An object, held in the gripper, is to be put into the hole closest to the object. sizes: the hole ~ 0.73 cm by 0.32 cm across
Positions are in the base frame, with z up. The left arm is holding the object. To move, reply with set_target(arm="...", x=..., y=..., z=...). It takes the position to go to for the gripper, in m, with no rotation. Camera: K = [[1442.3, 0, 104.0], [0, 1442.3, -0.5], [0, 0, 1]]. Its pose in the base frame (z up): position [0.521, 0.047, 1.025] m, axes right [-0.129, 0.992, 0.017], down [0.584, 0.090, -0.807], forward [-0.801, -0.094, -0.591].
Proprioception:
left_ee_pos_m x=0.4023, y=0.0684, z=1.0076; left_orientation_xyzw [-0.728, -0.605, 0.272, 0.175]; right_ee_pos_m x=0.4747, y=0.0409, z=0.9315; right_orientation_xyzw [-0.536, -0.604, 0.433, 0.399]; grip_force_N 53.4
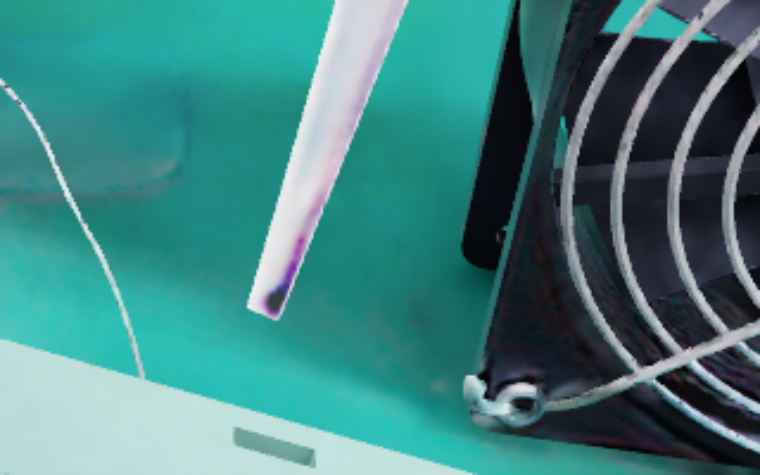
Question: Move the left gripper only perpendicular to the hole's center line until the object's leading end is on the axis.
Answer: set_target(arm="left", x=0.3998, y=0.0731, z=1.0055)
